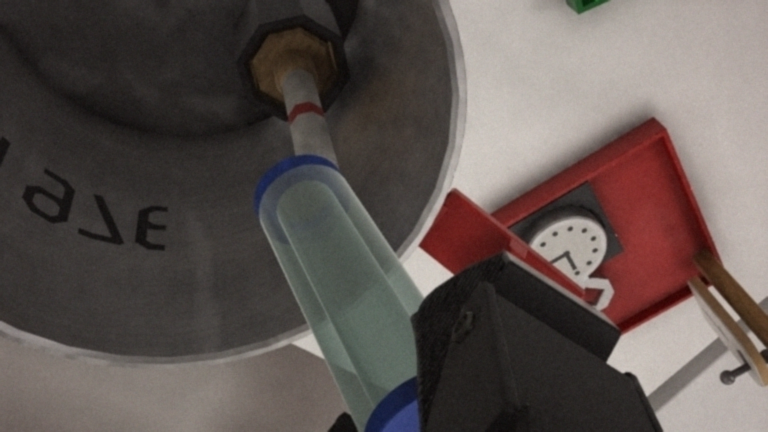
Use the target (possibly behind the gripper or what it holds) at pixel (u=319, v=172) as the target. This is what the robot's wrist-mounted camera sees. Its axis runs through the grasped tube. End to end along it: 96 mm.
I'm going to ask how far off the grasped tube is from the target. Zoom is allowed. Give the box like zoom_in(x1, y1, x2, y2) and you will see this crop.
zoom_in(220, 130, 380, 290)
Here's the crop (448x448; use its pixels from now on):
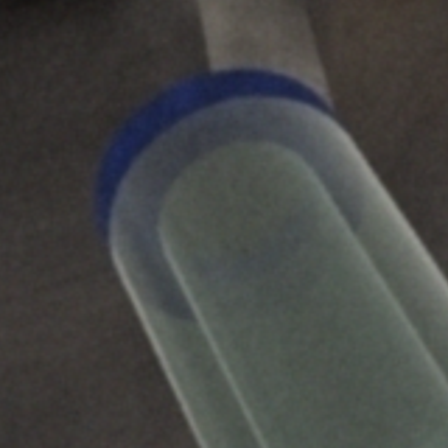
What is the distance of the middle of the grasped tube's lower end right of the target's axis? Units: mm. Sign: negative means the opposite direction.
-7.2
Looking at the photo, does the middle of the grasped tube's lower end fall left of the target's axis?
yes
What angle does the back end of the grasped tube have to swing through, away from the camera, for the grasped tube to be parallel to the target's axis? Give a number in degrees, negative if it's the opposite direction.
-2.9
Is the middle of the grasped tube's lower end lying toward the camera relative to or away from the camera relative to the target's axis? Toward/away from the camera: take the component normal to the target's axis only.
away
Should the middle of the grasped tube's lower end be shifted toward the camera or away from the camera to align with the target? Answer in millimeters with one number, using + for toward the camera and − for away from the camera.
1.0
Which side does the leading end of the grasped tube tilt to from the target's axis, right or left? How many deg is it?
left, 10.9°
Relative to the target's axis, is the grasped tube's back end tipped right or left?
right
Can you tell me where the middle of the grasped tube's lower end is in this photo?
x=223, y=183
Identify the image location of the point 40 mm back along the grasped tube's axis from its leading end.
x=349, y=405
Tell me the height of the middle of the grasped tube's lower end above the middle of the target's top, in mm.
9.0 mm
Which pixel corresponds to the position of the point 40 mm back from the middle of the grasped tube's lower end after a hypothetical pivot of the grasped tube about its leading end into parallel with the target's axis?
x=266, y=411
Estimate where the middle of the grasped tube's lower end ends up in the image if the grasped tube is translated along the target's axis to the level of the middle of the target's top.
x=215, y=140
